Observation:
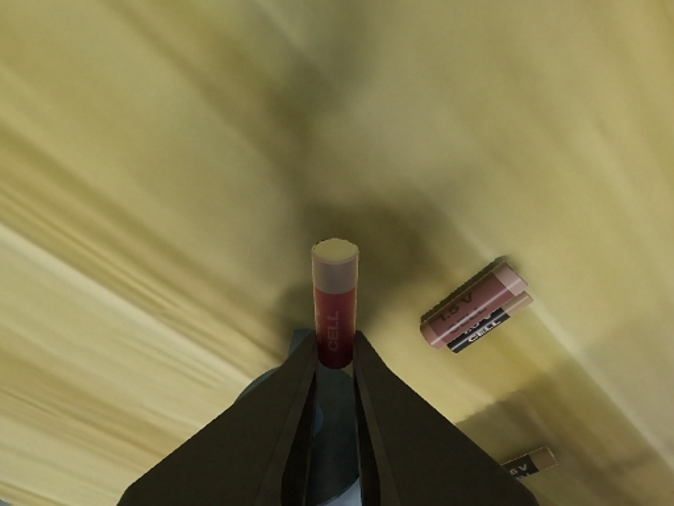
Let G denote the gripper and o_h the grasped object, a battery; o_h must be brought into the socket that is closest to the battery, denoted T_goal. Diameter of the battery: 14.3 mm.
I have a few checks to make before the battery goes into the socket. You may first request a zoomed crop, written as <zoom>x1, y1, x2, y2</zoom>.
<zoom>200, 206, 500, 506</zoom>
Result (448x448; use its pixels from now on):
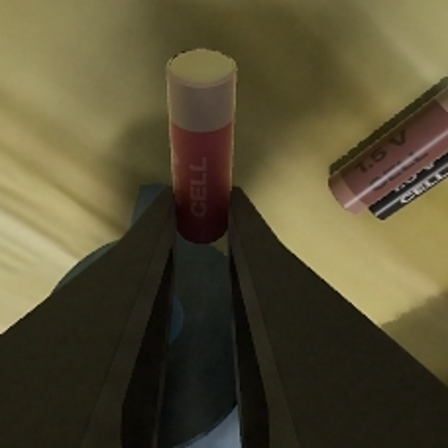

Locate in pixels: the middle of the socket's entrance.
[149, 317]

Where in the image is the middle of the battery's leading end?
[202, 224]

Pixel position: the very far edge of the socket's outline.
[149, 287]

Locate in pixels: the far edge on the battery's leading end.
[199, 203]

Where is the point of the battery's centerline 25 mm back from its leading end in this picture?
[201, 156]

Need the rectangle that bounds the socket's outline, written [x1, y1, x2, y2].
[114, 287, 183, 353]

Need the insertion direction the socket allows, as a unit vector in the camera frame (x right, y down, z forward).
[0.00, 0.89, 0.45]

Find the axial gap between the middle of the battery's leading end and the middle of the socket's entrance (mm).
13.4

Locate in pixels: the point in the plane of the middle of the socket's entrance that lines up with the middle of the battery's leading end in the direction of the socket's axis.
[202, 259]

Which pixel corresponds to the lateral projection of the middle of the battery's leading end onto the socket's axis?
[145, 281]

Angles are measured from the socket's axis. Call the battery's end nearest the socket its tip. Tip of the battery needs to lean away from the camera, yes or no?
No

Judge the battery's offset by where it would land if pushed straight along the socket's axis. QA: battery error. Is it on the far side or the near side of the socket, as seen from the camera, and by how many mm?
Far side, 15.7 mm
